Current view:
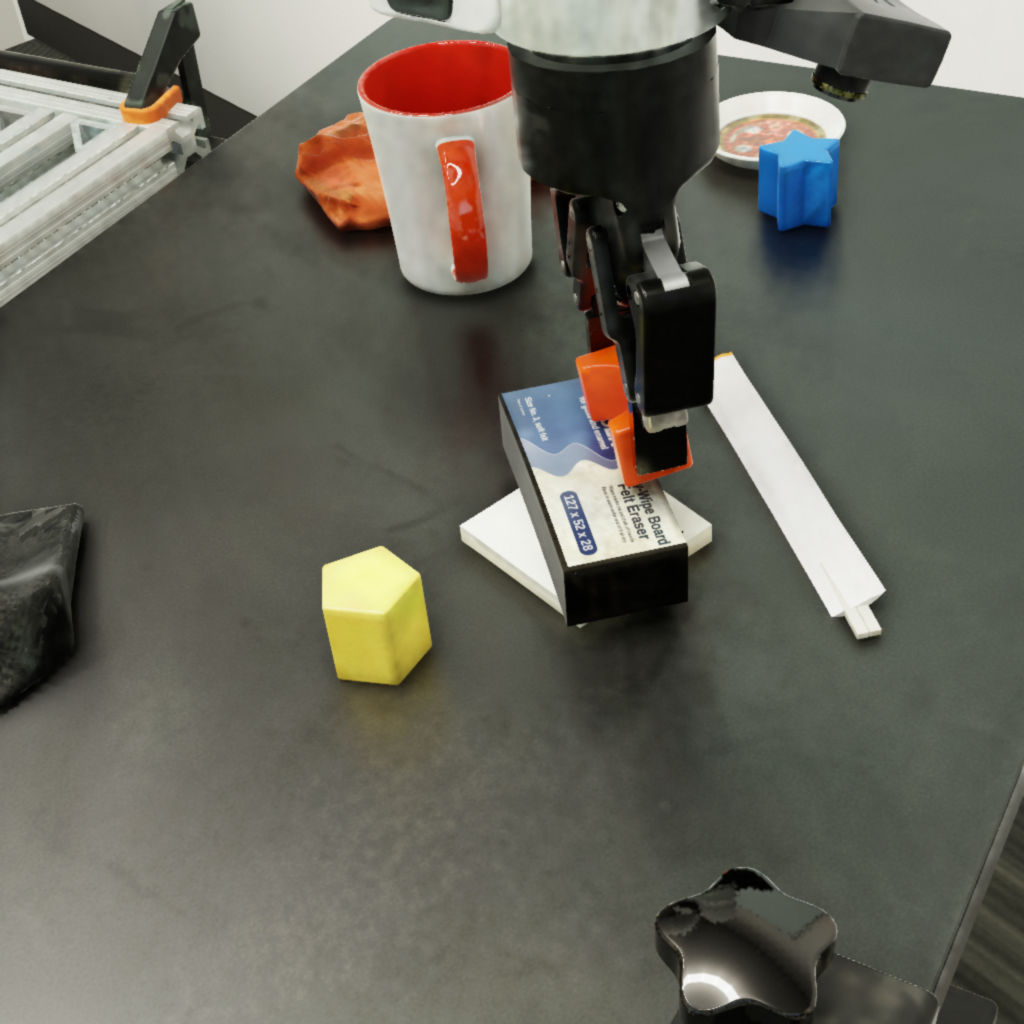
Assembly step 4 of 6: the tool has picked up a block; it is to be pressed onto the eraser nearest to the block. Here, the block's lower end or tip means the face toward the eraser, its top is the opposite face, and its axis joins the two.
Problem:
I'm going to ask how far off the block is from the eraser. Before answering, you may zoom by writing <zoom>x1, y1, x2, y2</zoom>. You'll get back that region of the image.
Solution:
<zoom>440, 140, 920, 620</zoom>
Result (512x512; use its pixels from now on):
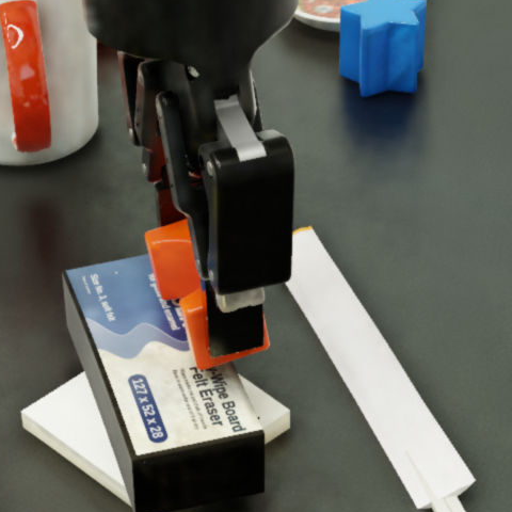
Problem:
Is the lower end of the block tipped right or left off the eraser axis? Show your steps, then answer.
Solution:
Lower end at (212, 318)
10 mm back along its center line: (207, 298)
If it were straight, that would be at (211, 298)
The difference has a component of 3.4 px left
At about 2.55 px/mm, that's 3.4 / 2.55 = 1.3 mm
Its top leans asin(1.3 / 10) = 7° that way, so its lower end points right
Answer: Right
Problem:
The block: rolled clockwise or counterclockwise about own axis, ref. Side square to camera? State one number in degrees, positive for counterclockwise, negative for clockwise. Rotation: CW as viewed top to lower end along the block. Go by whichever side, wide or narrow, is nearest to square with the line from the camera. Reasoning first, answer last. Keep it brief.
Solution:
Across its lower end, its midline runs from (177, 329) to (247, 306)
Square to the camera, that would run from (176, 326) to (248, 310)
So it's rolled about 10° counterclockwise
Answer: 10
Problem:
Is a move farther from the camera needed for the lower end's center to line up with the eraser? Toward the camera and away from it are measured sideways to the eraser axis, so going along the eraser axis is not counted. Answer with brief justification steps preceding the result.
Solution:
Lower end at (212, 318), eraser at (158, 346)
Gap along the axis ≈ 5.4 mm
Pushed straight on, it lands at (212, 329)
Its miss has a component of 14.1 px farther from the camera
Scale that way ≈ 1.54 px/mm
Offset = 14.1 / 1.54 = 9.2 mm
Answer: No
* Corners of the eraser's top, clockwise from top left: (62, 269), (180, 246), (268, 434), (133, 463)
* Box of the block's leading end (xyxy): [156, 267, 271, 373]
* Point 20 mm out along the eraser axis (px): (155, 306)
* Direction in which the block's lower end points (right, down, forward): [0.22, 0.75, 0.62]
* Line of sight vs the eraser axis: 52 degrees
